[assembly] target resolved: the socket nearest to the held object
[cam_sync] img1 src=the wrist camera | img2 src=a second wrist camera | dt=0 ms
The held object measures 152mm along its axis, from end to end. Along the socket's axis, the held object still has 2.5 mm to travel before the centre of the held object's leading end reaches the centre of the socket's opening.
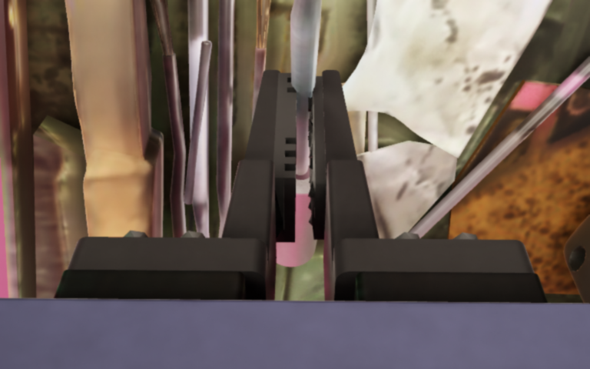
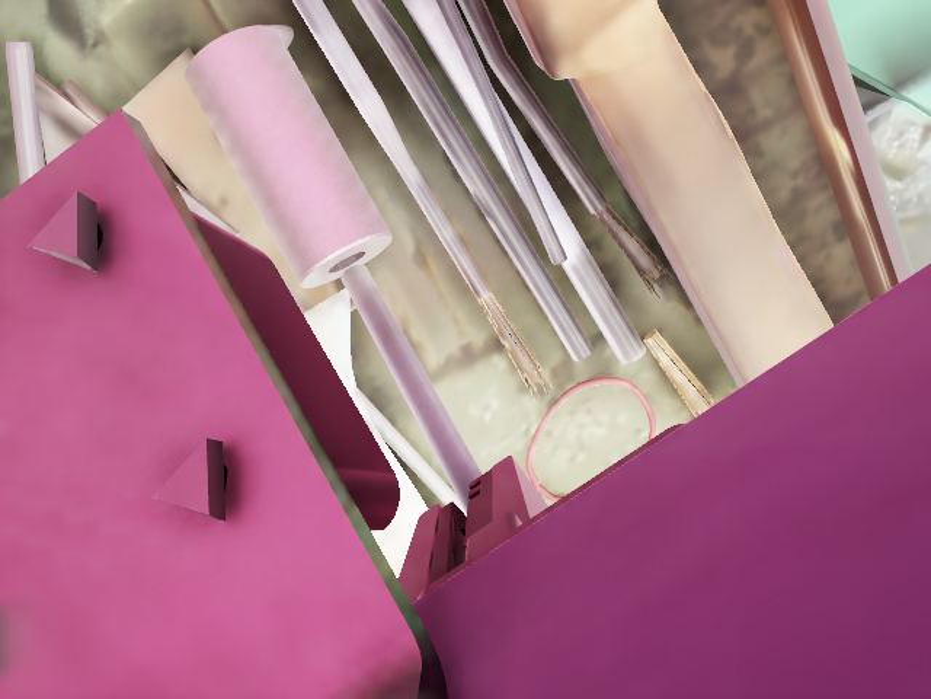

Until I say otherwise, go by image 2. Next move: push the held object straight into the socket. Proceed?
No. Tilt the held object's rear end 23 degrees further from the camera, pivoting on its leading end. Shift the held object 1.0 mm further from the camera. Then push it straight in.
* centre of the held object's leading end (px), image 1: (300, 167)
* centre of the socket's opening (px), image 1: (300, 170)
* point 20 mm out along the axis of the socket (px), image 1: (306, 125)
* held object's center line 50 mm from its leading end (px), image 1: (301, 101)
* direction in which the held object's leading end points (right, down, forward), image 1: [0.00, 0.28, 0.96]
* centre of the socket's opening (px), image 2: (347, 262)
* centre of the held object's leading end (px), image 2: (354, 273)
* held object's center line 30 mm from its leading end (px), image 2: (432, 413)
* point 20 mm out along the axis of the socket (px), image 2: (403, 363)
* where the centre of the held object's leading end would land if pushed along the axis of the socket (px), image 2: (346, 261)
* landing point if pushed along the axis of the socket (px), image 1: (299, 173)
